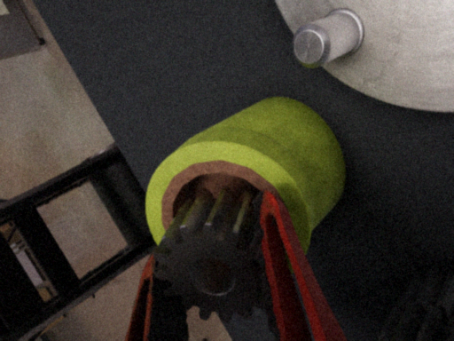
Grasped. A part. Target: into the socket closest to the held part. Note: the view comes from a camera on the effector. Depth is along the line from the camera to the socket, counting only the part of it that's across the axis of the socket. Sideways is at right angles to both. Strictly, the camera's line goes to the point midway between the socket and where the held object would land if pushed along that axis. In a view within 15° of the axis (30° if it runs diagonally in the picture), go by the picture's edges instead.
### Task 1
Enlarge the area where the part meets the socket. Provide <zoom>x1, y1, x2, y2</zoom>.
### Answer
<zoom>140, 111, 370, 341</zoom>
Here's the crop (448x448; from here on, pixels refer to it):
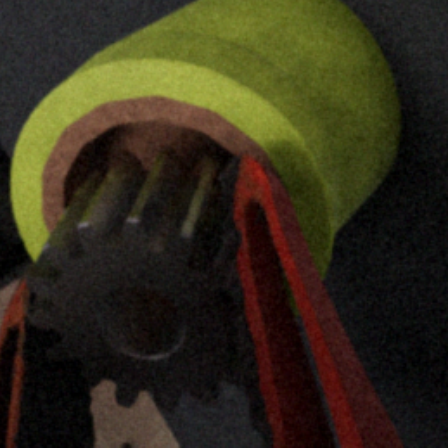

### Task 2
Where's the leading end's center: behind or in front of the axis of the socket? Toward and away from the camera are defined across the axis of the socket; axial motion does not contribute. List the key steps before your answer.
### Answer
Leading end at (171,238), socket at (162,219)
Gap along the axis ≈ 1.6 mm
Pushed straight in, it lands at (173,233)
Its miss has a component of 7.5 px away from the viewer
Scale that way ≈ 4.09 px/mm
Offset = 7.5 / 4.09 = 1.8 mm
=> Behind

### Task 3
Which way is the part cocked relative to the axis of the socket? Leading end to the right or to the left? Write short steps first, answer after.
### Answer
Leading end at (171,238)
20 mm back along its center line: (147,303)
If it were straight, that would be at (141,297)
The difference has a component of 7.8 px to the right
At about 5.69 px/mm, that's 7.8 / 5.69 = 1.4 mm
Its tail end leans asin(1.4 / 20) = 4° that way, so its leading end points to the left
=> Left
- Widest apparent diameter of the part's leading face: 210 px
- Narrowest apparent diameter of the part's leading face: 169 px
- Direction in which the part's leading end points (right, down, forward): [0.21, -0.43, 0.88]
